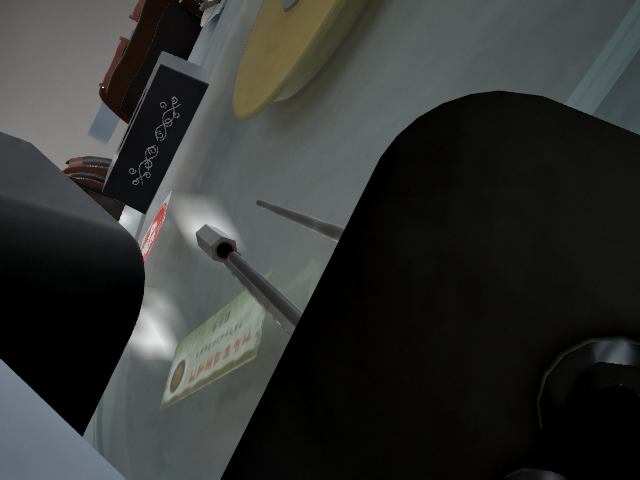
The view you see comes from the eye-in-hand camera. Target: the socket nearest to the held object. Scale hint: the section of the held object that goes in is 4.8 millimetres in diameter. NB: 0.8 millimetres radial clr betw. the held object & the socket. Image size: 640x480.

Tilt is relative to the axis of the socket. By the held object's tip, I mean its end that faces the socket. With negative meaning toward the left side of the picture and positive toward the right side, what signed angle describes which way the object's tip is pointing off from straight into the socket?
-8°

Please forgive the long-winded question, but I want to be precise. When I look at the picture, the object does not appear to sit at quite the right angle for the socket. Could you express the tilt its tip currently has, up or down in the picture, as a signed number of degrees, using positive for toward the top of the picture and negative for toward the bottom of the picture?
+10°

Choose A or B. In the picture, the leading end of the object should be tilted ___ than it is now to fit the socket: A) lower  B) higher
A
